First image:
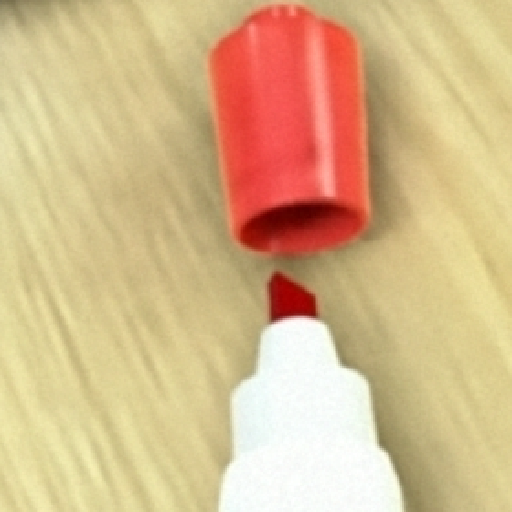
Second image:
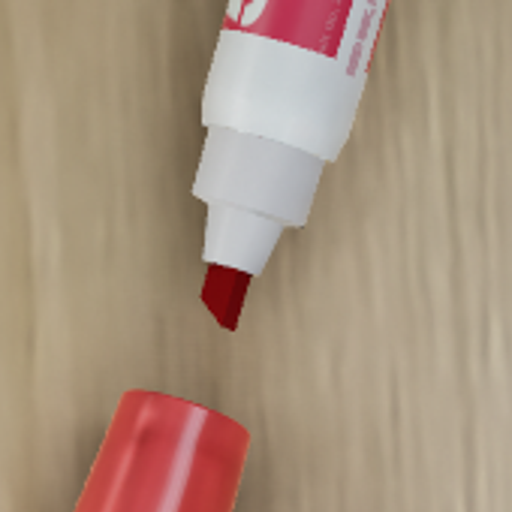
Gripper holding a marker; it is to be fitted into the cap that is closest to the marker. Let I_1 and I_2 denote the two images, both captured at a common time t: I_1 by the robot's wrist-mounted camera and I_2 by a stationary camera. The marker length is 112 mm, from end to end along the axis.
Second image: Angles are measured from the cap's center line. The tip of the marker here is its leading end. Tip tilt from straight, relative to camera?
10° away from the camera.
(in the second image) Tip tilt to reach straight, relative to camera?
10° toward the camera.
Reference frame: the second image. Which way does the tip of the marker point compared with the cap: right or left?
Right
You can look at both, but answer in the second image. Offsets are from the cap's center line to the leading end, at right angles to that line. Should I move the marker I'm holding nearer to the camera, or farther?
I should move it farther.
